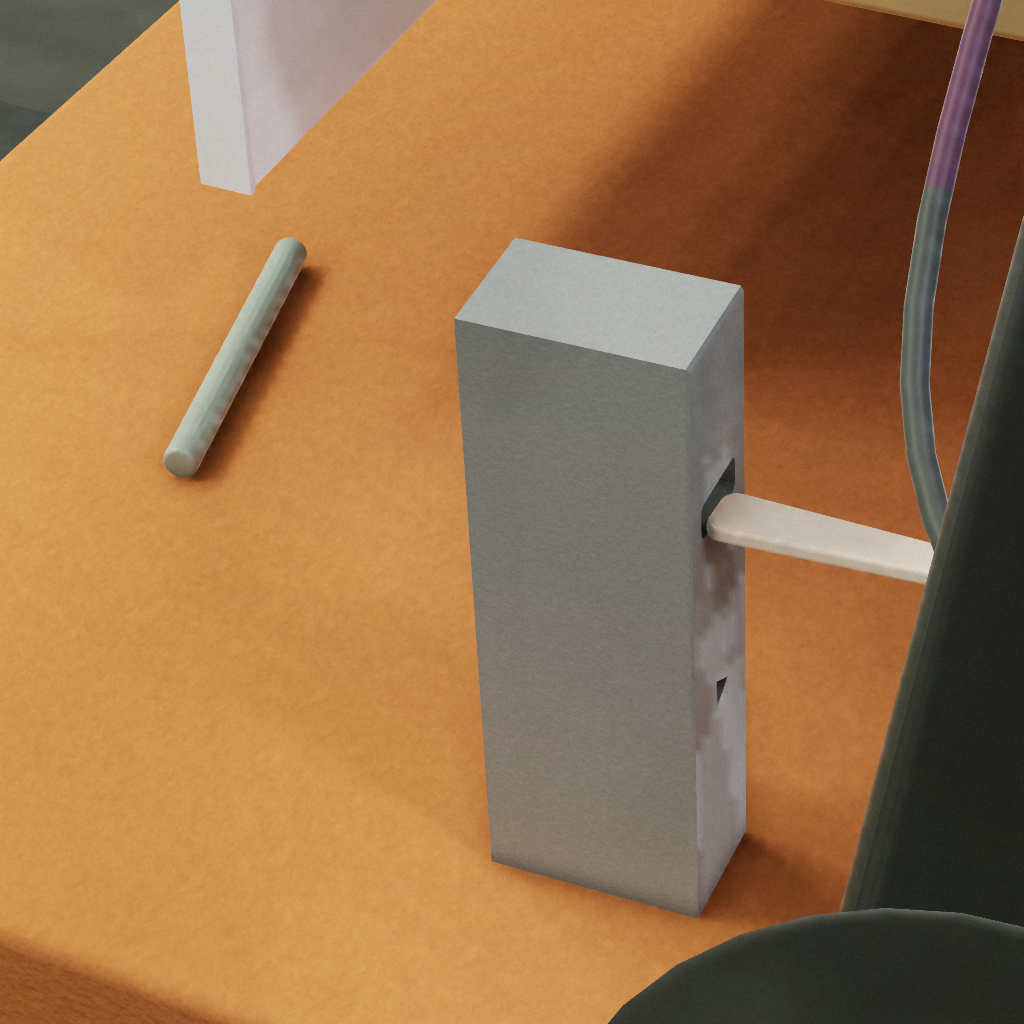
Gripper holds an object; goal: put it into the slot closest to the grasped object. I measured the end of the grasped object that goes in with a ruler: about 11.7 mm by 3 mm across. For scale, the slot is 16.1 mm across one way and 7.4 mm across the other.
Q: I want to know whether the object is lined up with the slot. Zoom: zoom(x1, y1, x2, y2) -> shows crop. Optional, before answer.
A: zoom(680, 320, 980, 620)
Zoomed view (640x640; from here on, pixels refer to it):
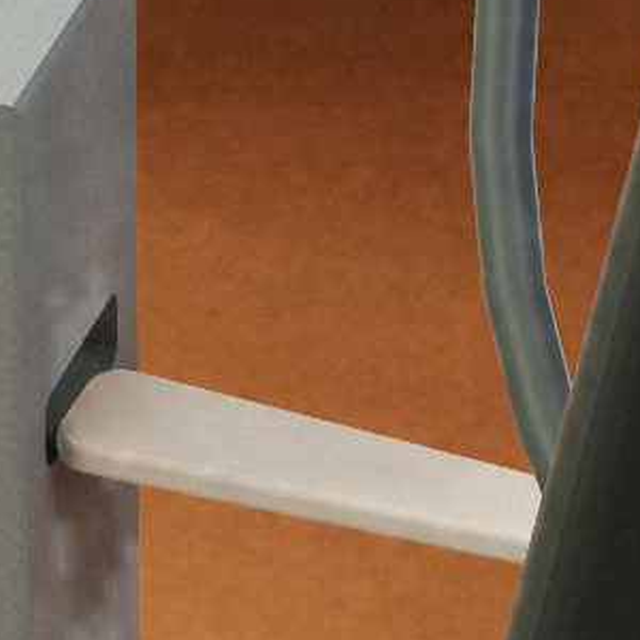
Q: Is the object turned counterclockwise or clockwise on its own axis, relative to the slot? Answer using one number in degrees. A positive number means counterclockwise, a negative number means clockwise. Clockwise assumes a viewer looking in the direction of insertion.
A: -3
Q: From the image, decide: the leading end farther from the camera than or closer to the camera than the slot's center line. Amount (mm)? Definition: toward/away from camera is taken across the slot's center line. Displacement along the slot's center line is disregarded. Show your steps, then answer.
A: Leading end at (73, 413), slot at (81, 379)
Gap along the axis ≈ 0.1 mm
Pushed straight in, it lands at (71, 412)
Its miss has a component of 2.1 px closer to the camera
Scale that way ≈ 3.53 px/mm
Offset = 2.1 / 3.53 = 0.6 mm
Final answer: 0.6 mm closer
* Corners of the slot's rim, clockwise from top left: (117, 286), (117, 357), (46, 474), (44, 402)
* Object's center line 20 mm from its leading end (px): (304, 467)
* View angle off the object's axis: 72°
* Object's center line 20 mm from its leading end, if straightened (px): (306, 468)
